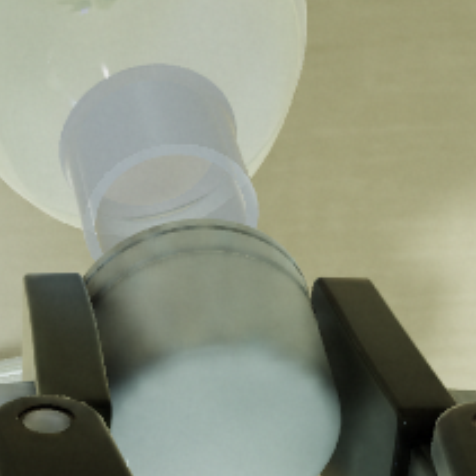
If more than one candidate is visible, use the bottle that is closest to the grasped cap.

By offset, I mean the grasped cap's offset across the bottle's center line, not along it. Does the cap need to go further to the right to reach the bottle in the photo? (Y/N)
Y

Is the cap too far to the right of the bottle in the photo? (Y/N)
N

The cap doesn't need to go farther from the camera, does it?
No, it doesn't.

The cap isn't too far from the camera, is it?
Yes, it is.

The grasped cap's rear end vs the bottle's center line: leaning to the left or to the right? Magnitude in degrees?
2° left

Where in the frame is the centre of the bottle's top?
(171, 222)

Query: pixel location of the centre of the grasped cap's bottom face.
(186, 316)

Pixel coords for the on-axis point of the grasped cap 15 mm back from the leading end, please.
(202, 389)

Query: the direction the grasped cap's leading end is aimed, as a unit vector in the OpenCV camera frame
[-0.01, -0.59, 0.81]

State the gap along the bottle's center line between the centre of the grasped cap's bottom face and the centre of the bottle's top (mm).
19

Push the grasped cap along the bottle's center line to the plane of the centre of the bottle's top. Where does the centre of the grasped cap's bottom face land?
(165, 241)

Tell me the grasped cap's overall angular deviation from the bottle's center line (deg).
2
